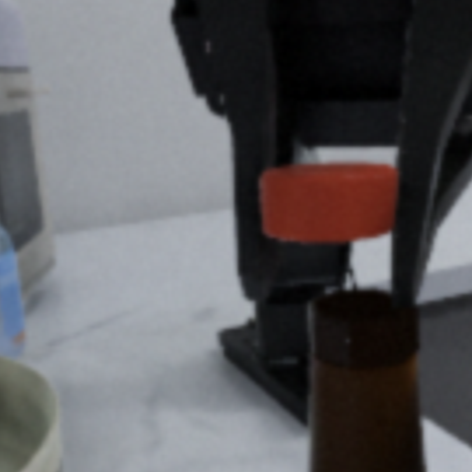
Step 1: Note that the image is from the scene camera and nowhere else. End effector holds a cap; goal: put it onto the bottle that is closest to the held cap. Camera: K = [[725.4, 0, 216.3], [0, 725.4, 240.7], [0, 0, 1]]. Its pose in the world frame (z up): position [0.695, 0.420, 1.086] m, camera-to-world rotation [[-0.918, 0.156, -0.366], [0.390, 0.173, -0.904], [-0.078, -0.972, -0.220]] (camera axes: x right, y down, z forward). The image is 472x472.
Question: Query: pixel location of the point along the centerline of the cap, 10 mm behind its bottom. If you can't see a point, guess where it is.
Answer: (327, 186)

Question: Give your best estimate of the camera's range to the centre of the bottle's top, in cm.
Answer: 17.0 cm

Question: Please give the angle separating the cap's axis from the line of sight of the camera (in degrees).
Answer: 79

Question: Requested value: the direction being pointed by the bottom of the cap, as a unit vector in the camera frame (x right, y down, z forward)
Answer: [0.06, 0.98, 0.19]

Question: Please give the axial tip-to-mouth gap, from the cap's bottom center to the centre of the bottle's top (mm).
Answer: 17.2

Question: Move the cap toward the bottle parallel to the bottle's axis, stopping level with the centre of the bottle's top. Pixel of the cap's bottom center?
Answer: (332, 302)

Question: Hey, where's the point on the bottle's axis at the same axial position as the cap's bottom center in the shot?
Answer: (358, 230)

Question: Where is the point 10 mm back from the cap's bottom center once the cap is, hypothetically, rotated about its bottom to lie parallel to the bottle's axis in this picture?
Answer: (326, 186)

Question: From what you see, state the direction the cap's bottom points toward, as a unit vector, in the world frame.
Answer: [0.03, 0.02, -1.00]

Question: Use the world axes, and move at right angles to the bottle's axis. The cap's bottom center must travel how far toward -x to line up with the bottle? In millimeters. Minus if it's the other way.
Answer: 4.9

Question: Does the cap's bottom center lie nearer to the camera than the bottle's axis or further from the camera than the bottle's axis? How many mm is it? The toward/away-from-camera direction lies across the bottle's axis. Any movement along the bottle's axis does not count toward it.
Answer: Unclear from this view: probably between 5.0 mm nearer and 6.0 mm further. I'd look again from closer, or from another side.

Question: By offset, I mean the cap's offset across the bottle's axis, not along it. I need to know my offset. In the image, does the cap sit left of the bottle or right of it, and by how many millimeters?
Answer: Left of it, 6.6 mm

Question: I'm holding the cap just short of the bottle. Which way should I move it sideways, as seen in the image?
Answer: Right.

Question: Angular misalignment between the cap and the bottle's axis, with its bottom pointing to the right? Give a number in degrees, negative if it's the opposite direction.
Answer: -1

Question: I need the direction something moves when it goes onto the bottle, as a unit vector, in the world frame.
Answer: [0.00, 0.00, -1.00]
